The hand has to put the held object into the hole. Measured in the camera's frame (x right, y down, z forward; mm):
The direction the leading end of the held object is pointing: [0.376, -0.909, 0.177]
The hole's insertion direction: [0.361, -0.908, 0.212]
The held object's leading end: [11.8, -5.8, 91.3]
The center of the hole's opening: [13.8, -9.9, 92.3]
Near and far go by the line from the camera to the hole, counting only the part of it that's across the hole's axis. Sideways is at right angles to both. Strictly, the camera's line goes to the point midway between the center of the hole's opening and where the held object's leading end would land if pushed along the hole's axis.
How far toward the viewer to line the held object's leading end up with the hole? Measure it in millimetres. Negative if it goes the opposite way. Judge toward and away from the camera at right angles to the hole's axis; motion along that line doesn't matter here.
0.0

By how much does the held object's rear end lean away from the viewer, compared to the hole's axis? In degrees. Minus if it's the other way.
2

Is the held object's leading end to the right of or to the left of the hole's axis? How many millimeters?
Left, 0.3 mm

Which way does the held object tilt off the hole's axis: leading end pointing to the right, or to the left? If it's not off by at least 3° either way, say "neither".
neither
